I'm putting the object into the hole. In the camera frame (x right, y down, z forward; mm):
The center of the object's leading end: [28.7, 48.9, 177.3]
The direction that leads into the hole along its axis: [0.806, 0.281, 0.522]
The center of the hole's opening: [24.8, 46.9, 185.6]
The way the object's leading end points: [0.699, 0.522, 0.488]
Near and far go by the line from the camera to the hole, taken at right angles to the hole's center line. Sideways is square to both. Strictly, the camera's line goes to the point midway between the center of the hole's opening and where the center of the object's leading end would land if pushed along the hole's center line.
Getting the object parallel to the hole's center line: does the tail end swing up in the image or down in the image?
Down
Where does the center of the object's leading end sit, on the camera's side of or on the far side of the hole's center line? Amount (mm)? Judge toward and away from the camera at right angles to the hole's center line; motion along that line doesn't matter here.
Camera's side, 8.9 mm
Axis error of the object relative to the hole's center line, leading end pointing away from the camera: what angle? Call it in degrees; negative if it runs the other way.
3
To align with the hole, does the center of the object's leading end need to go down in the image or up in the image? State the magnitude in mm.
Up, 3.1 mm
